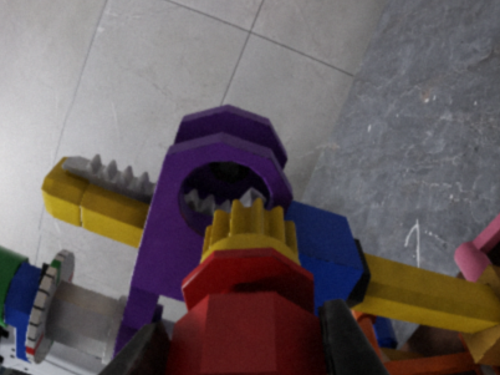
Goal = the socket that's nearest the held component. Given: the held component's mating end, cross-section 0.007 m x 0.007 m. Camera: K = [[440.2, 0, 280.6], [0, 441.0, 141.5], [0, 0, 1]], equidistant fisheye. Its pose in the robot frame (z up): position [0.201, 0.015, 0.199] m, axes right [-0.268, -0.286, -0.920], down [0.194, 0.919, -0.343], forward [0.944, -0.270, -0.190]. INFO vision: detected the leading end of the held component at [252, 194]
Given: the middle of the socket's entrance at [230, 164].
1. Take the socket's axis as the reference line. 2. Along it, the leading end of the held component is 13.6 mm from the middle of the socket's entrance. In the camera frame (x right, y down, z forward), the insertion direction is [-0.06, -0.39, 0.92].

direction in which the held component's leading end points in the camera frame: [-0.04, -0.43, 0.90]
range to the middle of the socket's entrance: 16.1 cm
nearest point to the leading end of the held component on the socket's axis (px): [228, 181]
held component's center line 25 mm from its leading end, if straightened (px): [252, 236]
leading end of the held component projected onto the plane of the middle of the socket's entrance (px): [252, 176]

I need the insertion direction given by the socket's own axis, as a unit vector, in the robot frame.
[0.81, -0.59, 0.01]

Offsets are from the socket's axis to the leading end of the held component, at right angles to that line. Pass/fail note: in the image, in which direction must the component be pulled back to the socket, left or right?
Left

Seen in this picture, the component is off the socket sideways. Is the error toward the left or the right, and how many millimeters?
Toward the right, 8.5 mm

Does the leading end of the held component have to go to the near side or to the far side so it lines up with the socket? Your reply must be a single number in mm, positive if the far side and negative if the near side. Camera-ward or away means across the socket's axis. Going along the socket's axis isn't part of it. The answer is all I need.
-4.3

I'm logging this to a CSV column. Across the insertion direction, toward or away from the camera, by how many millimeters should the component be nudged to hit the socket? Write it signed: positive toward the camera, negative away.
4.3

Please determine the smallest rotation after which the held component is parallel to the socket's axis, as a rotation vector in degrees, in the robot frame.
[0, 0, 3]

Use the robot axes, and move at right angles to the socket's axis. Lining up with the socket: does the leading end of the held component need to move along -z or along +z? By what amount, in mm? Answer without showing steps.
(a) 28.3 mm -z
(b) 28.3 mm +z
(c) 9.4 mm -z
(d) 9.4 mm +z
d

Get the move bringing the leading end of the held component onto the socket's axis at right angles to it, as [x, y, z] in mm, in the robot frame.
[-1.0, -1.1, 9.4]

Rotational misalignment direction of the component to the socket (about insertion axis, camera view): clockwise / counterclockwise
clockwise

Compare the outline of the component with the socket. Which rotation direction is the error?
Clockwise

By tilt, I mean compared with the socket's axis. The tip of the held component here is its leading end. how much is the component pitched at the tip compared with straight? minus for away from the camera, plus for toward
+3°

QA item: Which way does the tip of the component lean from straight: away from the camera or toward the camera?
The tip leans 3° toward the camera.
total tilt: 3°
